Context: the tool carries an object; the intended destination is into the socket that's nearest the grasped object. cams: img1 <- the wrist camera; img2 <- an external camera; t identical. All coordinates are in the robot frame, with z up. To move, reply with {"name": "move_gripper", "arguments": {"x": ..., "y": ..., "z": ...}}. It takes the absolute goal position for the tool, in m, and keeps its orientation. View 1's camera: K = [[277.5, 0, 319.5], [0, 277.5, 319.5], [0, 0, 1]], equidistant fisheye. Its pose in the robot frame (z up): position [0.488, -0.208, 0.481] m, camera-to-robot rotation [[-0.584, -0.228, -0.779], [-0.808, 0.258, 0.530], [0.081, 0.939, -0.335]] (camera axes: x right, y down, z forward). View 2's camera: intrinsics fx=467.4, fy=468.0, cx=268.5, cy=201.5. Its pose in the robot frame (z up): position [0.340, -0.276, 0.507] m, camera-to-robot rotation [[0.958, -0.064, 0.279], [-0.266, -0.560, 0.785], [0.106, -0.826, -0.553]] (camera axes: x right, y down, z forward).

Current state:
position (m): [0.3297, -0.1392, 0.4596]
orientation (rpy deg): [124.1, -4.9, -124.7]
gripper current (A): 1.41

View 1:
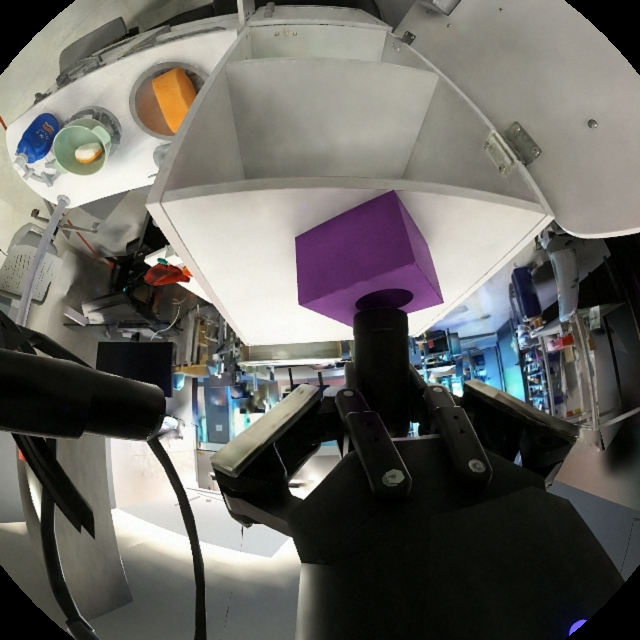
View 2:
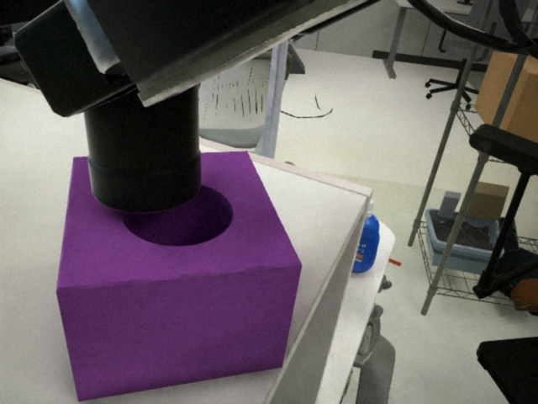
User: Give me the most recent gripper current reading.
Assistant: 1.41 A
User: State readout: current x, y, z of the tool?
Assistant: [0.3297, -0.1392, 0.4596]
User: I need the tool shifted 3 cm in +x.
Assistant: {"name": "move_gripper", "arguments": {"x": 0.3597, "y": -0.1392, "z": 0.4596}}
